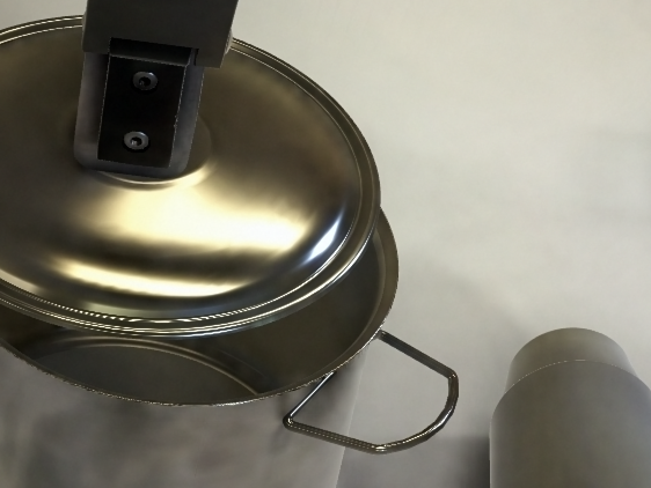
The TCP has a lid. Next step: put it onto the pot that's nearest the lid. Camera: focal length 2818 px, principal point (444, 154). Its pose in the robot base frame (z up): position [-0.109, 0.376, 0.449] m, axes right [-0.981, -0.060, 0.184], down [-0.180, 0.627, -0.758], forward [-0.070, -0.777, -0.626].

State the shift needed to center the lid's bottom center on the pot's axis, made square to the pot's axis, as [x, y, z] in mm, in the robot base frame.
[-8.2, -6.2, 0.0]

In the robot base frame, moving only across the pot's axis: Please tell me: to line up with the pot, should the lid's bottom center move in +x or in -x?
-x

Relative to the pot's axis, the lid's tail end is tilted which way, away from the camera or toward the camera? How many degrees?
0°

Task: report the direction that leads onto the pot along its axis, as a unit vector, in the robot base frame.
[0.00, 0.00, -1.00]

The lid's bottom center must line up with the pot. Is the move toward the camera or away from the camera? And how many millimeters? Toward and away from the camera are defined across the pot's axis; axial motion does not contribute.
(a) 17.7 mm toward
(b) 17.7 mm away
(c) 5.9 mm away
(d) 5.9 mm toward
c

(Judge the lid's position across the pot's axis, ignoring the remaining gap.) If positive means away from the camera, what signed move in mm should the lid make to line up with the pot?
+5.9 mm

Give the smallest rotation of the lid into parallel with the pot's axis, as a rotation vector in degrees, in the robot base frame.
[0, -1, 0]

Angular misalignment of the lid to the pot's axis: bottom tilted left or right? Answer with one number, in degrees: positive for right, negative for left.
1

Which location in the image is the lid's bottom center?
(135, 168)

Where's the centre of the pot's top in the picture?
(167, 238)

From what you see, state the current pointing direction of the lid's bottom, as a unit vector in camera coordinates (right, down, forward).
[-0.18, 0.76, 0.62]

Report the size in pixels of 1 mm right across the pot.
5.0

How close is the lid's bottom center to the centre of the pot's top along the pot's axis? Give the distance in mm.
22.0 mm

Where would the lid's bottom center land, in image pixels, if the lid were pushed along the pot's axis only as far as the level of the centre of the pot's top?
(123, 251)

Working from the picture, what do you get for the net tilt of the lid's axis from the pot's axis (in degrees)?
1
